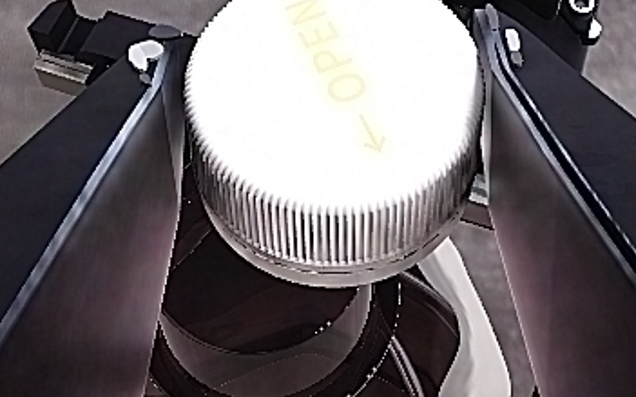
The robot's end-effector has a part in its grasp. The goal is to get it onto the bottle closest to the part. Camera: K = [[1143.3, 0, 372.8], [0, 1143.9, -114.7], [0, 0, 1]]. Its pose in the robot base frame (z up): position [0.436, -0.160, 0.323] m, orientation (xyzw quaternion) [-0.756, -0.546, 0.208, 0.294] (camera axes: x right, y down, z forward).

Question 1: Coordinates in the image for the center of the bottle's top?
[257, 237]
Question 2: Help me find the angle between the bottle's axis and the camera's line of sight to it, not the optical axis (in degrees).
25.6 degrees
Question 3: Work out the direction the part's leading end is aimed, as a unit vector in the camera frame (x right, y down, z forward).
[-0.01, 0.71, 0.70]
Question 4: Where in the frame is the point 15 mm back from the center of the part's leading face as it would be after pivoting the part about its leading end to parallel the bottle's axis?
[334, 81]
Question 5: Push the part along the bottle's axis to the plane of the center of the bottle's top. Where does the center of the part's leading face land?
[337, 180]
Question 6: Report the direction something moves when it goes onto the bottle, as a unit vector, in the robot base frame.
[0.00, 0.00, -1.00]
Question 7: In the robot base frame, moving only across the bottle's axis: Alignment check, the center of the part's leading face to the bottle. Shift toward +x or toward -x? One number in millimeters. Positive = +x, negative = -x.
3.8
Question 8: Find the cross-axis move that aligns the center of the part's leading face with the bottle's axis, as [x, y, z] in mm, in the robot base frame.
[3.8, -10.2, 0.0]
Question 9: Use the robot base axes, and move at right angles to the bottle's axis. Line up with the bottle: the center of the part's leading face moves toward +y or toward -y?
-y
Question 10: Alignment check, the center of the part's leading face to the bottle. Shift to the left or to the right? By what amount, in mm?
Left, 9.2 mm
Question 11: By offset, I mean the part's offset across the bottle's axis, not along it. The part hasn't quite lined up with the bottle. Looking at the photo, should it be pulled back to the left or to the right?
It should be pulled back to the left.
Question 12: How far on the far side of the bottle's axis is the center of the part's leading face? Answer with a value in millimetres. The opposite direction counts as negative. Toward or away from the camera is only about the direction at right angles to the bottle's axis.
5.7
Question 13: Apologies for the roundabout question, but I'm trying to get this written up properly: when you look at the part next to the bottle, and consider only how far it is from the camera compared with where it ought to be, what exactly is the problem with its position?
It's too far from the camera
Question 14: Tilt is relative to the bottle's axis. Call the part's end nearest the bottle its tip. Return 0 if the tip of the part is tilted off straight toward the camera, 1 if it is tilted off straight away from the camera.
0
